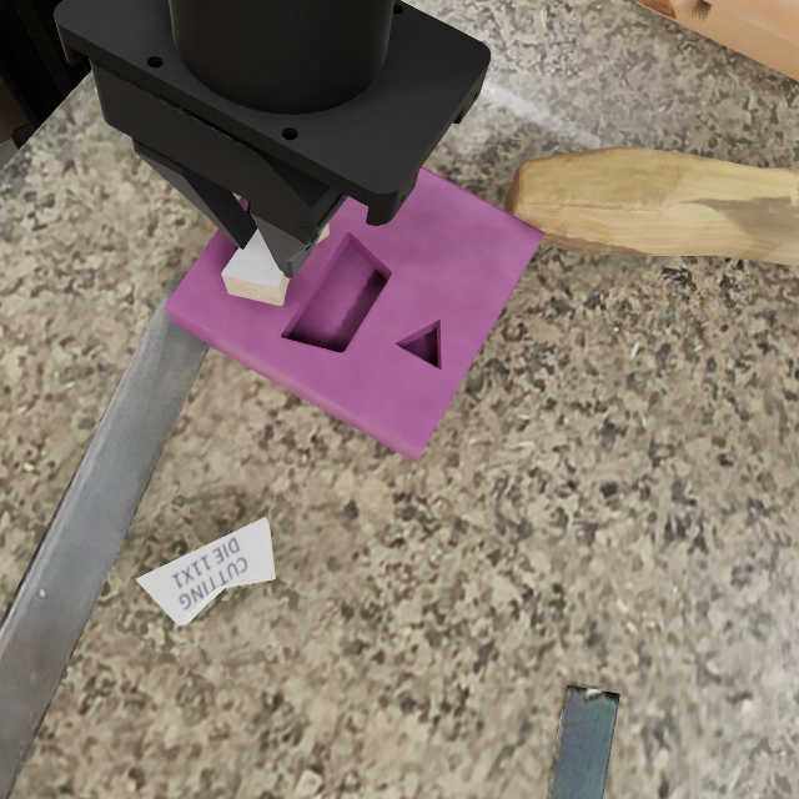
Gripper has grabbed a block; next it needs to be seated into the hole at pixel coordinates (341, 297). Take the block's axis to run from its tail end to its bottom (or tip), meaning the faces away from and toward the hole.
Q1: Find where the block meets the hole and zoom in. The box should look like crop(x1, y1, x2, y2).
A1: crop(120, 120, 490, 490)
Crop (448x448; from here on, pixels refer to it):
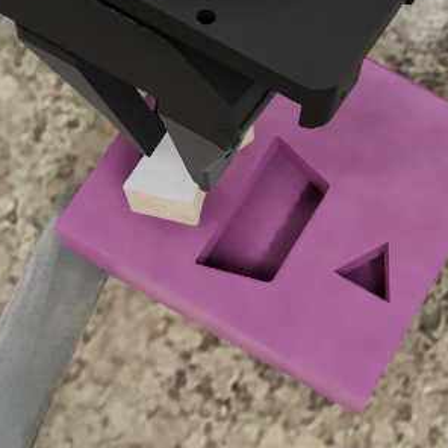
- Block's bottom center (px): (198, 166)
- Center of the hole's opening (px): (268, 215)
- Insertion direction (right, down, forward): [-0.07, 0.25, 0.96]
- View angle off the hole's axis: 22 deg
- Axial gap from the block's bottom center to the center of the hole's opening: 1.0 mm
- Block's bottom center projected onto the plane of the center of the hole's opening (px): (198, 167)
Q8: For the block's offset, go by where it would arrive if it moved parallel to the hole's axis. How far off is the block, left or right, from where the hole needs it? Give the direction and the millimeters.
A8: 21.3 mm left
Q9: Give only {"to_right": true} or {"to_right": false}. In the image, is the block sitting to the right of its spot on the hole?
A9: {"to_right": false}
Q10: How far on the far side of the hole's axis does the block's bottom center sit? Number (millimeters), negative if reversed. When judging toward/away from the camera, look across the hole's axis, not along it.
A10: 18.1
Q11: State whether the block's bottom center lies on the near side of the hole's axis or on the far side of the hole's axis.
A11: Far side
